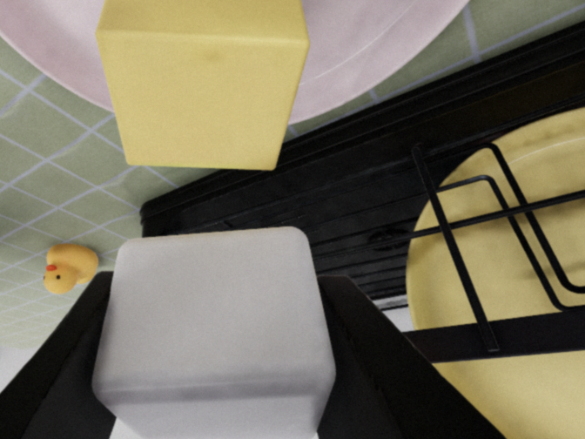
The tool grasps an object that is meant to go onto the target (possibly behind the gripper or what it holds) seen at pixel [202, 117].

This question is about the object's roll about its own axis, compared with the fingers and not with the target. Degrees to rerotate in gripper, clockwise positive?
+8°
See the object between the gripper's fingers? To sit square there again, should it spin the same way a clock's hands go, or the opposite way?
It should spin the same way as a clock's hands, by 8°.
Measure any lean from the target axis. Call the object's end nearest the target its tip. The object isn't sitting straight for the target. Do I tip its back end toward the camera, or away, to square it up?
Away
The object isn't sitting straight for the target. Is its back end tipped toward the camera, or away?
Toward
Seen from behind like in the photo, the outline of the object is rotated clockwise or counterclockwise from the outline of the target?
counterclockwise
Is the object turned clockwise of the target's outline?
No.
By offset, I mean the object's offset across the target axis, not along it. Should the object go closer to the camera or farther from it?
Closer
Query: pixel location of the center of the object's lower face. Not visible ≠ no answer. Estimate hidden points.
(219, 277)
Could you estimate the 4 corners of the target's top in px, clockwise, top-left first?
(91, 32), (313, 42), (275, 172), (126, 168)
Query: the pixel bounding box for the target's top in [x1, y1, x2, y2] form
[91, 32, 313, 172]
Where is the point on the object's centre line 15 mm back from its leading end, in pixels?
(221, 350)
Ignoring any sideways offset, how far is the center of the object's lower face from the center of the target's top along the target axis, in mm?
24 mm
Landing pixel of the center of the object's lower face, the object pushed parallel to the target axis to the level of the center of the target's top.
(219, 183)
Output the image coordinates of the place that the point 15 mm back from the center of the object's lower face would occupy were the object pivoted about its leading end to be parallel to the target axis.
(220, 355)
